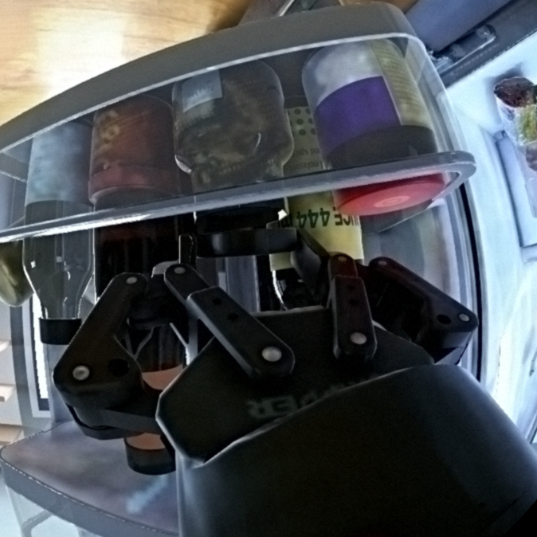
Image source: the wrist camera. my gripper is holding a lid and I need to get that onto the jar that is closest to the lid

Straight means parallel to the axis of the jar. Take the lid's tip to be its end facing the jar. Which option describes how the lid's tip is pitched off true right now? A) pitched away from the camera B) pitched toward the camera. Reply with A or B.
B
